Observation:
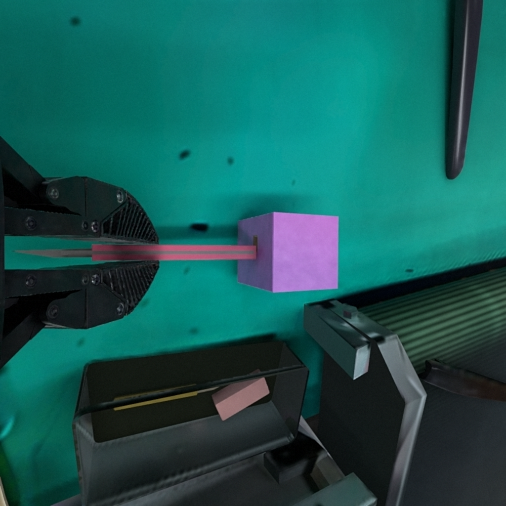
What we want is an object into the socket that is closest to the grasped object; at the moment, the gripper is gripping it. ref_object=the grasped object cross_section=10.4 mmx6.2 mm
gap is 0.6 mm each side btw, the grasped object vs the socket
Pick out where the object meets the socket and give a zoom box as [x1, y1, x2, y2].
[180, 200, 280, 300]
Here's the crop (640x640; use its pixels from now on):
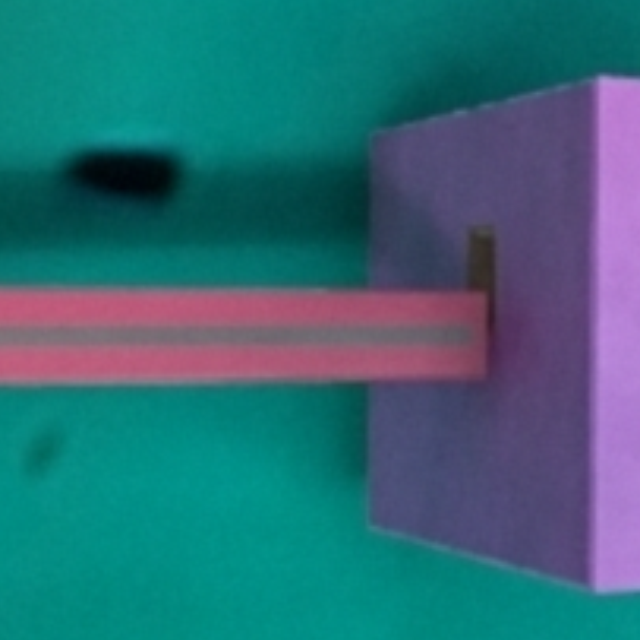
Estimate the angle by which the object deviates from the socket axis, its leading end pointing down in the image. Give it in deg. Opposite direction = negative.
0
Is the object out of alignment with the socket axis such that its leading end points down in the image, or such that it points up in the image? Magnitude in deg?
0 degrees
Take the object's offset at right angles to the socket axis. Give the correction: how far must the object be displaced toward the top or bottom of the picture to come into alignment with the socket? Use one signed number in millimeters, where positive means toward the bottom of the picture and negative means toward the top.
-6.4 mm
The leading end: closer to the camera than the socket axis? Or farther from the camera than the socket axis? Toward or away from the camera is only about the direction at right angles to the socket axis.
closer
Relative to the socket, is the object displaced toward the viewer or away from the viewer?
Toward the viewer
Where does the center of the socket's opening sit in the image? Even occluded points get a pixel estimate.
[481, 281]
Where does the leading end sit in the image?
[480, 334]
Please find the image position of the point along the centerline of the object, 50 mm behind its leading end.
[58, 335]
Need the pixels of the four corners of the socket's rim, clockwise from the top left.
[469, 234], [495, 232], [494, 329], [468, 329]
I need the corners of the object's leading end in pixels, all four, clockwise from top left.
[471, 291], [489, 291], [489, 379], [470, 377]
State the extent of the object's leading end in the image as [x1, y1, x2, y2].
[470, 291, 489, 379]
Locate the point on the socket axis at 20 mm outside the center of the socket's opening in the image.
[326, 279]
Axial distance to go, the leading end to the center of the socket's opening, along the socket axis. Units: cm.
0.13 cm
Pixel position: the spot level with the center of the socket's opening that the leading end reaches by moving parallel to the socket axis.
[489, 334]
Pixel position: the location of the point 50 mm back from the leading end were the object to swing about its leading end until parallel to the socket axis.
[63, 333]
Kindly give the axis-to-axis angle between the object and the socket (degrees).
3 degrees
